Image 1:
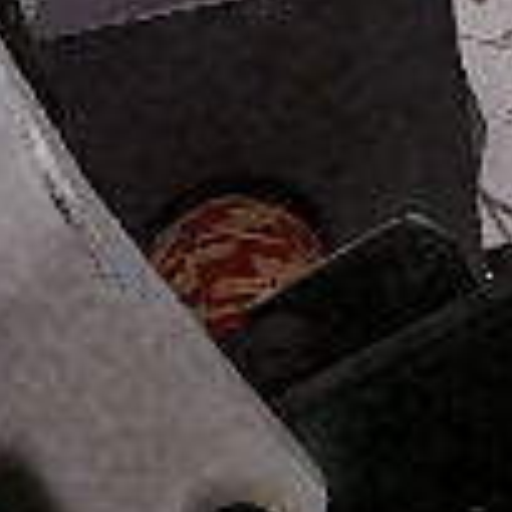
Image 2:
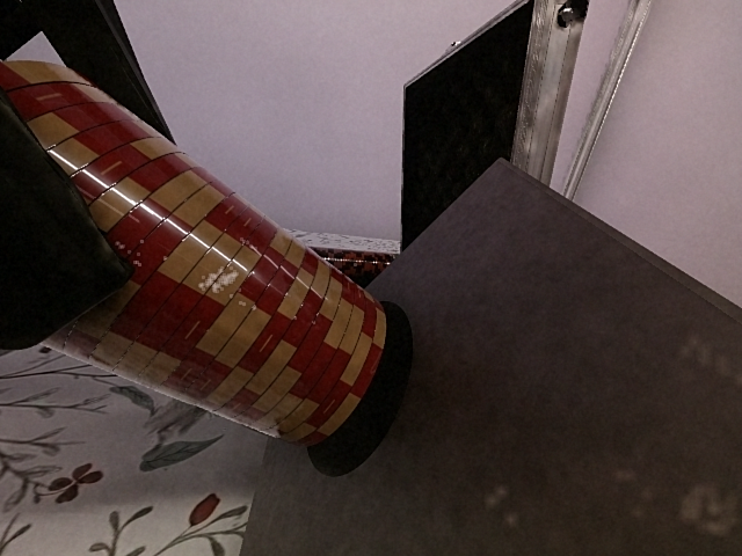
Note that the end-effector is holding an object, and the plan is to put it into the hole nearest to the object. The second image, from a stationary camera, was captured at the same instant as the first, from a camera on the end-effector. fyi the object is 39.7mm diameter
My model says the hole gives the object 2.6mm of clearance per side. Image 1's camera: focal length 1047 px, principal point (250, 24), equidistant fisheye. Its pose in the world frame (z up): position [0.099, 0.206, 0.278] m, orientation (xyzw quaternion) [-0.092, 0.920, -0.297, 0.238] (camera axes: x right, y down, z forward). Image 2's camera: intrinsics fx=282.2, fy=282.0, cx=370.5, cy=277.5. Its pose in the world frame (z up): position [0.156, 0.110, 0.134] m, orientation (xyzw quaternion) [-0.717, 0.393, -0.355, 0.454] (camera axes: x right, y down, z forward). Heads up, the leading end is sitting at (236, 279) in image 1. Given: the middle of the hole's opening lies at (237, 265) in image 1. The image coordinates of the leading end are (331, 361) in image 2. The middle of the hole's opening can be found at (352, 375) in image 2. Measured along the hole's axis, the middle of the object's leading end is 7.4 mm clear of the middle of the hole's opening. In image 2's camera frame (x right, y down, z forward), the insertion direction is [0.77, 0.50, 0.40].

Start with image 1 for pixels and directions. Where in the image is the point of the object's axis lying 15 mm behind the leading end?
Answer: (239, 311)
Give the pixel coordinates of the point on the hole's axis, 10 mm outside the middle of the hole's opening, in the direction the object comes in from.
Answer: (241, 287)
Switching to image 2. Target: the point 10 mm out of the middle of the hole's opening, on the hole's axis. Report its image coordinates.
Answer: (320, 361)
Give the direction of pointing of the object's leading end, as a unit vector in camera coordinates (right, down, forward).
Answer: [0.71, 0.57, 0.41]
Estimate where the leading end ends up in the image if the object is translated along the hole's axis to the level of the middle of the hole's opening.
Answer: (353, 372)
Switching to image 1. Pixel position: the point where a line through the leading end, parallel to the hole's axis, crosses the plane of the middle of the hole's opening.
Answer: (233, 263)
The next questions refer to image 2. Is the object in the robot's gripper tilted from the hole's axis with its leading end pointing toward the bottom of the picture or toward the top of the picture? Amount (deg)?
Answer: down, 5°
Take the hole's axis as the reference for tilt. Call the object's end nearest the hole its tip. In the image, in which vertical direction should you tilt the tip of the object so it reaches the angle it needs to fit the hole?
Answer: Up
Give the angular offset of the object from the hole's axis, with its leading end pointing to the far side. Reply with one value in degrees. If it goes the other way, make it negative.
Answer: 3
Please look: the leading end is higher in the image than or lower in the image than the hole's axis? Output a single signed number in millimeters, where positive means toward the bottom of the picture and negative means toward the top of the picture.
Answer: -1.0
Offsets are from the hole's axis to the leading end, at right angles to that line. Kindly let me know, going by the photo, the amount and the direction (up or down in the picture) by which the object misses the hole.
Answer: Up, 1.0 mm
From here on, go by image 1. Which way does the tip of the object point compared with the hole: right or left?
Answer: Right
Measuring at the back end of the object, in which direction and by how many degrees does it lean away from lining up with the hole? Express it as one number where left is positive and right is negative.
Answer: +2°
